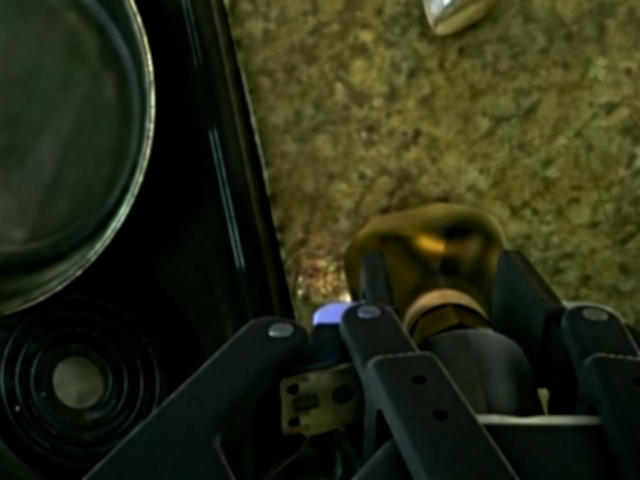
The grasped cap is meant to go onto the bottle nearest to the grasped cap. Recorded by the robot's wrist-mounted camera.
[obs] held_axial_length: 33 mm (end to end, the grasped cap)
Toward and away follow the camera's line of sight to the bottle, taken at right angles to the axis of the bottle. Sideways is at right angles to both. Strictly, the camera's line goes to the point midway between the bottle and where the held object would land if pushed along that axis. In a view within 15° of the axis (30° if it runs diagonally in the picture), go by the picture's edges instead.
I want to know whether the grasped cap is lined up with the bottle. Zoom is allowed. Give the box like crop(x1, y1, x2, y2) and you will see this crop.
crop(350, 230, 600, 480)
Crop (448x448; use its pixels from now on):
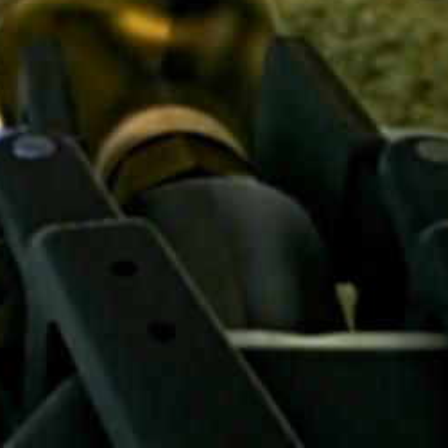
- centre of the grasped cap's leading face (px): (198, 250)
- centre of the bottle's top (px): (199, 253)
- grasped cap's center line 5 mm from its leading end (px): (205, 281)
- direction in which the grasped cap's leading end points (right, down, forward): [0.01, -0.63, 0.77]
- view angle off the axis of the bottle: 18 degrees
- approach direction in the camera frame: [0.12, -0.08, 0.99]
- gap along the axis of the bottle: 11 mm
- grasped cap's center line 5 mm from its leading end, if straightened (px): (203, 261)
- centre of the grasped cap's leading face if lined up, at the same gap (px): (208, 277)
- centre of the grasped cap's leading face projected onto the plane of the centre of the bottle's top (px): (190, 228)
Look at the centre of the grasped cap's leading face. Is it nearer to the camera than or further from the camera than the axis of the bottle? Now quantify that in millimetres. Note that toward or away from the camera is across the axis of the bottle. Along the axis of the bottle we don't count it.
nearer, 4 mm
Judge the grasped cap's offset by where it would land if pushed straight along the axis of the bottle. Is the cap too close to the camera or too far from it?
Too close
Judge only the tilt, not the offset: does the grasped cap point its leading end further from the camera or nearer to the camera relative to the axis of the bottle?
nearer
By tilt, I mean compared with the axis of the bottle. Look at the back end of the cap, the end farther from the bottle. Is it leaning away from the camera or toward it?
Away
